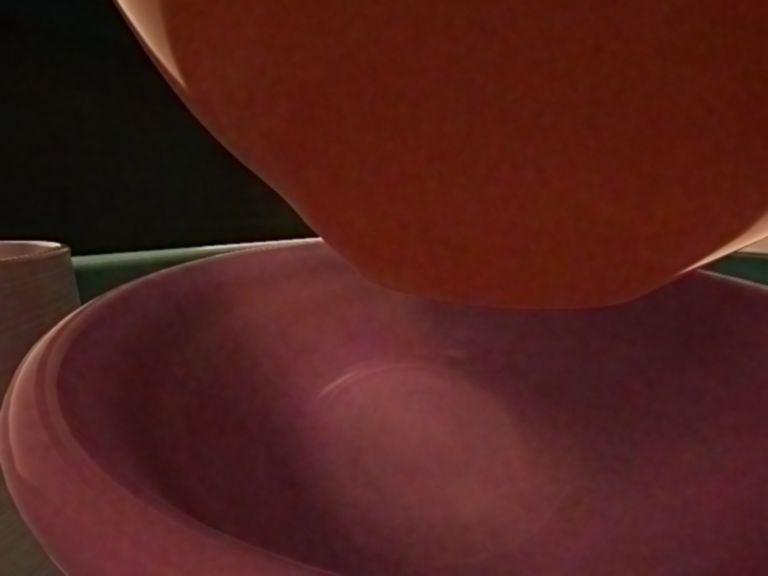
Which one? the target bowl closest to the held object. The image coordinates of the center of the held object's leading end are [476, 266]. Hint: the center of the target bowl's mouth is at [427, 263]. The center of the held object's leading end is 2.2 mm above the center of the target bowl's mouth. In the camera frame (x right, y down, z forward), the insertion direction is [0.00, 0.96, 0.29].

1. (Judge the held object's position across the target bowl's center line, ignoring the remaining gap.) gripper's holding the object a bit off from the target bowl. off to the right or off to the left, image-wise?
to the right

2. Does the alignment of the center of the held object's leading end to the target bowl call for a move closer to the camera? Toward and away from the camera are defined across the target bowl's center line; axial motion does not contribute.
no

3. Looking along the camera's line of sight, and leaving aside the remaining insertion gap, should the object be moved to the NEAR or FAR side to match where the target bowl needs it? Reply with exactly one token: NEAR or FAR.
FAR

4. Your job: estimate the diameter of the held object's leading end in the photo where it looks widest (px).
302 px

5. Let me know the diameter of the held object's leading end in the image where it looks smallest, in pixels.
59 px

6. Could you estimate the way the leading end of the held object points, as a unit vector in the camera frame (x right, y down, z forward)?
[0.00, 0.96, 0.28]

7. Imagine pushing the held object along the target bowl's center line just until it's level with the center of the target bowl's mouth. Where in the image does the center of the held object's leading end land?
[475, 274]

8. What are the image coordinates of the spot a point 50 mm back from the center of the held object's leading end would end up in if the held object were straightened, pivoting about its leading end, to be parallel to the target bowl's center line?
[501, 27]
